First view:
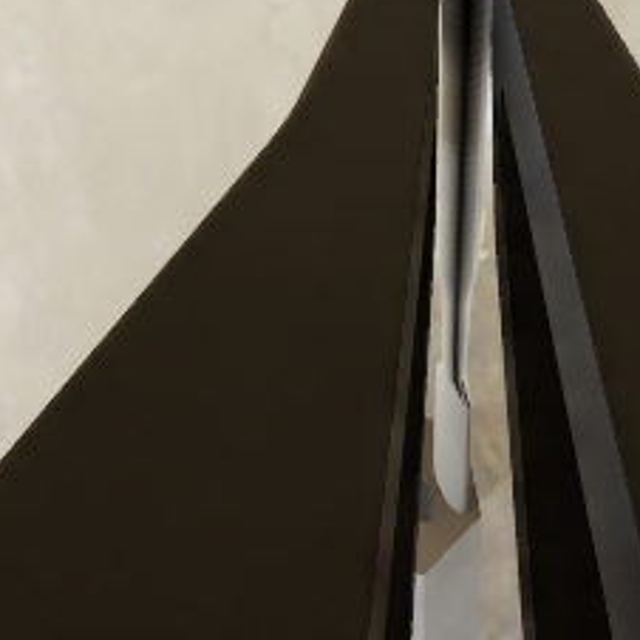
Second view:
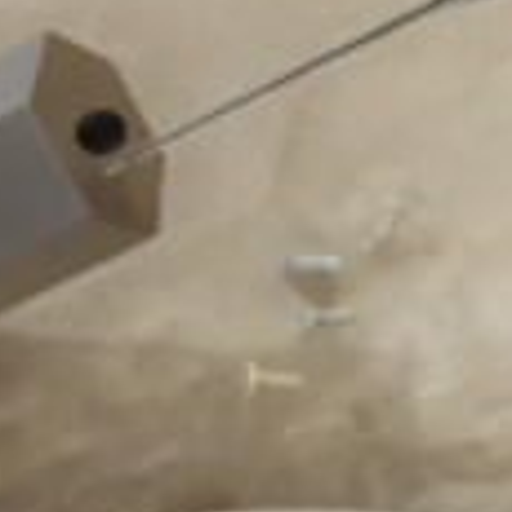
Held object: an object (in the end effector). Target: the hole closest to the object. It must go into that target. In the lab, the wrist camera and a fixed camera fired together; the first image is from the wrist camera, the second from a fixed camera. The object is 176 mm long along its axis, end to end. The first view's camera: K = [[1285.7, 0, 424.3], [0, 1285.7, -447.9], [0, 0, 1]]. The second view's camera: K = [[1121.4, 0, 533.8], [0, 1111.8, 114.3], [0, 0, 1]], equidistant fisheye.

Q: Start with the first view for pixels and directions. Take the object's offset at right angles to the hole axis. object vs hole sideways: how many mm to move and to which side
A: 4.9 mm, left
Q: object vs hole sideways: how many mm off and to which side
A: 4.9 mm, right
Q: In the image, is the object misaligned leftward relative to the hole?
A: No
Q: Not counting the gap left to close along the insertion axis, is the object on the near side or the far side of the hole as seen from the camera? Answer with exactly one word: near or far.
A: near
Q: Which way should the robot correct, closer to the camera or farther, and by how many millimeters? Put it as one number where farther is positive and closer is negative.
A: +1.8 mm
